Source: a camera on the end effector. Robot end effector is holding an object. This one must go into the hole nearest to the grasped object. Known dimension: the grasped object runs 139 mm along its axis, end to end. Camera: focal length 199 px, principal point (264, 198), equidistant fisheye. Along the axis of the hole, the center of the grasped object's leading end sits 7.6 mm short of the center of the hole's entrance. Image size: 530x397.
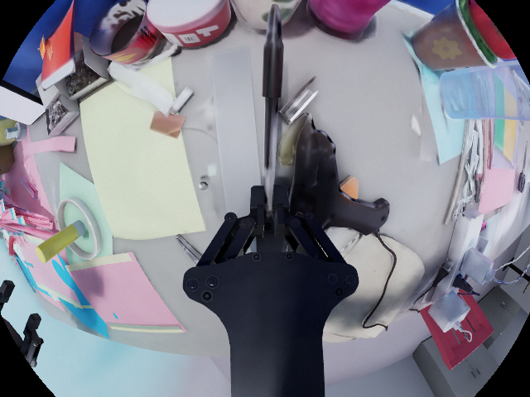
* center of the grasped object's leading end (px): (267, 216)

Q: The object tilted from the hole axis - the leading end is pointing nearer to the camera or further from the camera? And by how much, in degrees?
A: 0 degrees

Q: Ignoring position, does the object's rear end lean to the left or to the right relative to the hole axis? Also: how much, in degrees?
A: 0 degrees
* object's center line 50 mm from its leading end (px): (269, 156)
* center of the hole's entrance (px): (267, 226)

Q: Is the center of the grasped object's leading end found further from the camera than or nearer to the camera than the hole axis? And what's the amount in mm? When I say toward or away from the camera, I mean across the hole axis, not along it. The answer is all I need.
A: further, 3.0 mm

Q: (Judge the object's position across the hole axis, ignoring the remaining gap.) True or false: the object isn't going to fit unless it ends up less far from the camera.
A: True
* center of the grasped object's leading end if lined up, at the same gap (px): (267, 219)
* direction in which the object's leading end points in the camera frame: [-0.02, 0.79, 0.61]
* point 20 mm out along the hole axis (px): (268, 206)
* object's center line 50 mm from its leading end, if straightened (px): (269, 156)
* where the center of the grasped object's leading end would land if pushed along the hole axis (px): (266, 223)
